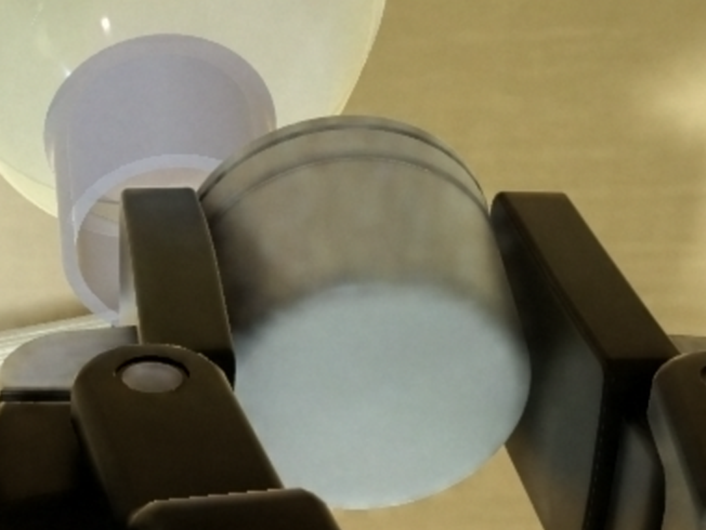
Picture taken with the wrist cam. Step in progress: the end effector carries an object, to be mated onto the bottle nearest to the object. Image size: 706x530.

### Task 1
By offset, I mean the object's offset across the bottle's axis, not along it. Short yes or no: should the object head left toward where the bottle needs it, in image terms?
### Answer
Yes

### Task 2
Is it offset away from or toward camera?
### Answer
Toward

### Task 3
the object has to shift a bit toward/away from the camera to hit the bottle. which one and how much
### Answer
away, 3 mm
